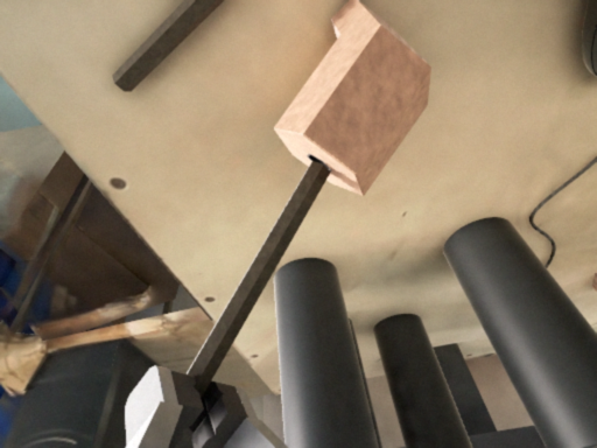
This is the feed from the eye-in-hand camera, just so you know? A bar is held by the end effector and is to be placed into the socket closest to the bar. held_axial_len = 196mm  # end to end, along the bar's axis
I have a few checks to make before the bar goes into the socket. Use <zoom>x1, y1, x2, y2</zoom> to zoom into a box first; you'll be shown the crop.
<zoom>260, 130, 380, 250</zoom>
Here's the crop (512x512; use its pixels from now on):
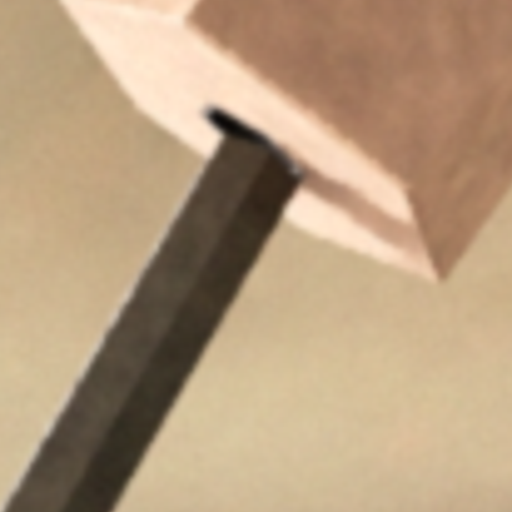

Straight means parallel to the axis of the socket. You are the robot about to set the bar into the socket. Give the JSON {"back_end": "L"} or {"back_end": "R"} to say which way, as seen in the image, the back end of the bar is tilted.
{"back_end": "R"}

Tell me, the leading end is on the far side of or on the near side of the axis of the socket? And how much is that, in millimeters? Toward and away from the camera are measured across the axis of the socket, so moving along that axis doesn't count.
Hard to tell from this view: probably between 5.0 mm to the near side and 5.0 mm to the far side. I'd look again from closer, or from another side.

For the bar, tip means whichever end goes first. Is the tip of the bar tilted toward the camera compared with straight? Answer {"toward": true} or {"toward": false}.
{"toward": false}

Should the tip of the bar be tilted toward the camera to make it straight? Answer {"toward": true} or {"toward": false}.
{"toward": true}

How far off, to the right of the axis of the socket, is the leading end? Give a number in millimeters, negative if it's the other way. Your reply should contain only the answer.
+1.5

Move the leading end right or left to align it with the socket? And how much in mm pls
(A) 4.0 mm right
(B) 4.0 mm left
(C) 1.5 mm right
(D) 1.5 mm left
D

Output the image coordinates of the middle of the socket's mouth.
[252, 143]

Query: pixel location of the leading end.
[257, 164]

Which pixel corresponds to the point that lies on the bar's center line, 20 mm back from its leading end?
[157, 334]

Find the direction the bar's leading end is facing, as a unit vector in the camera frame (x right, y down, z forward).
[0.49, -0.85, 0.18]

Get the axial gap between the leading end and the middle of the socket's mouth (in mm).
1.9

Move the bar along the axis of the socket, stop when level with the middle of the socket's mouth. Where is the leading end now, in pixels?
[268, 148]

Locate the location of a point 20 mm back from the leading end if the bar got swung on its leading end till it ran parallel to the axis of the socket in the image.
[140, 328]

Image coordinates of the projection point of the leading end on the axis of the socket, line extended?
[241, 159]
